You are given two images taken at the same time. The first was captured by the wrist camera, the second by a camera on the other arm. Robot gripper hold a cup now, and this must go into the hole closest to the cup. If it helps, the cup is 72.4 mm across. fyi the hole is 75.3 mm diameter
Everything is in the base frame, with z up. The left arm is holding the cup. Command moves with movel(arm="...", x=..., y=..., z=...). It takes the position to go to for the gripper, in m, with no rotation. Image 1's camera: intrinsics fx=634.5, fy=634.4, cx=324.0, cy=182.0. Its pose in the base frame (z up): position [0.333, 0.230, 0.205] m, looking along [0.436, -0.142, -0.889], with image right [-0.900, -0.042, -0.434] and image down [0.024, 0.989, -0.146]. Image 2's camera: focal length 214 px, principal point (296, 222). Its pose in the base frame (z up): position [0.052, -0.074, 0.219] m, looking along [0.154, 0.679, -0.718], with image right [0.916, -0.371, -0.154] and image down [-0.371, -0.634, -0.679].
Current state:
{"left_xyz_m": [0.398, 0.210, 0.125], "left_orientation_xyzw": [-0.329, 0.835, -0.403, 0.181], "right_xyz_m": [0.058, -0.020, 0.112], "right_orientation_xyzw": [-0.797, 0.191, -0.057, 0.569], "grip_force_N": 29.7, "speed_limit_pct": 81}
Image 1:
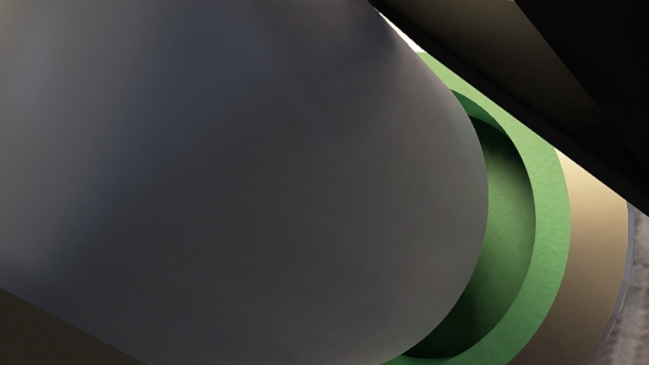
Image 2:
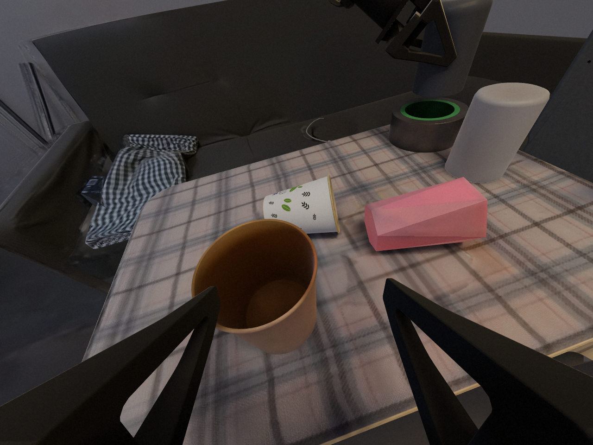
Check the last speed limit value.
81%
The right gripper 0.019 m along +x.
movel(arm="right", x=0.077, y=-0.020, z=0.112)
